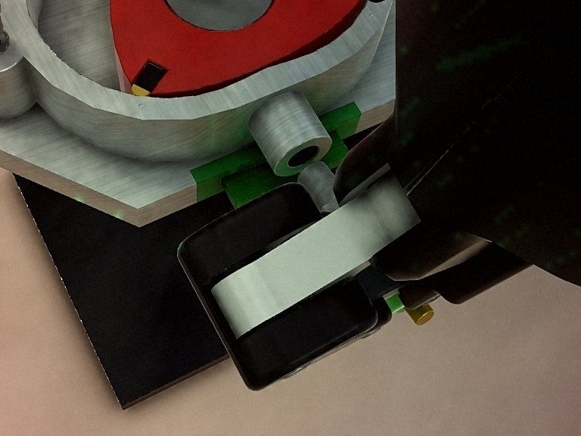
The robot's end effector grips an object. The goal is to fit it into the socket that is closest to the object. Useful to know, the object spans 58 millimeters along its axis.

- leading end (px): (310, 172)
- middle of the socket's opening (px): (303, 156)
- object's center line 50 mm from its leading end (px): (408, 296)
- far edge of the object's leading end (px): (315, 179)
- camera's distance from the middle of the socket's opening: 26.7 cm
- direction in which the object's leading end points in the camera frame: [-0.52, -0.70, 0.49]
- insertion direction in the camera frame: [-0.47, -0.83, 0.31]
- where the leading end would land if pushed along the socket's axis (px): (302, 157)
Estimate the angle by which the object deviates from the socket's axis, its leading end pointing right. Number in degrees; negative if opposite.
-7
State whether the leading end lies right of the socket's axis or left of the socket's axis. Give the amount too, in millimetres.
left, 0.5 mm
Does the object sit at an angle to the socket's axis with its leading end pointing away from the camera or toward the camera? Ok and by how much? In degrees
away, 11 degrees
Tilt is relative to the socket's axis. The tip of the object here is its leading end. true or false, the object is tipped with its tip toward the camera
false
